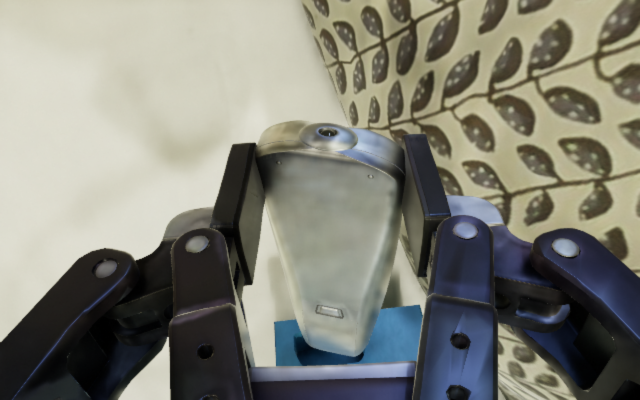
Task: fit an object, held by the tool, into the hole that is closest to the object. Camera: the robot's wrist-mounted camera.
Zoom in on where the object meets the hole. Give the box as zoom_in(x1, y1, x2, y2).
zoom_in(240, 150, 490, 400)
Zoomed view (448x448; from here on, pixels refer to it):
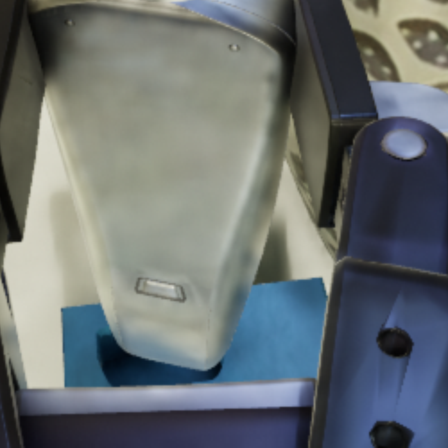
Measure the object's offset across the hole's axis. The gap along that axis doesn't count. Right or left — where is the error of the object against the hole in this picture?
Right
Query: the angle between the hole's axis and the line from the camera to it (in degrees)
24 degrees
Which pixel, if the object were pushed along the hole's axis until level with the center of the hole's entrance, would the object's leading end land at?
(171, 353)
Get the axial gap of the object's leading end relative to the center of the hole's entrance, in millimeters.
3.0 mm
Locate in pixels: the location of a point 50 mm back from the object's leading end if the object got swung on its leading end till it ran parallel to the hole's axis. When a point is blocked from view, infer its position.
(169, 270)
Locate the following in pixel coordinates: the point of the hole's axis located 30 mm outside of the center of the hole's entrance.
(160, 308)
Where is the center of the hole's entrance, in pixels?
(162, 351)
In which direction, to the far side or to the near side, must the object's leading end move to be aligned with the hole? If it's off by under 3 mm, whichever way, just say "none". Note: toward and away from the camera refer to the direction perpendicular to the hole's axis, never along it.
none
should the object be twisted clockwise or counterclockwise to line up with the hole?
counterclockwise
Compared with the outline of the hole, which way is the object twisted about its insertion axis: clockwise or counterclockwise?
It's twisted clockwise.
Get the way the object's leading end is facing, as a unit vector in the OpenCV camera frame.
[0.04, 0.59, 0.81]
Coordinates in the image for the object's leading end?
(171, 349)
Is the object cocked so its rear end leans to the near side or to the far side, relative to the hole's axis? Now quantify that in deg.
near side, 6 degrees
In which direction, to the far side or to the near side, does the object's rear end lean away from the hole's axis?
near side
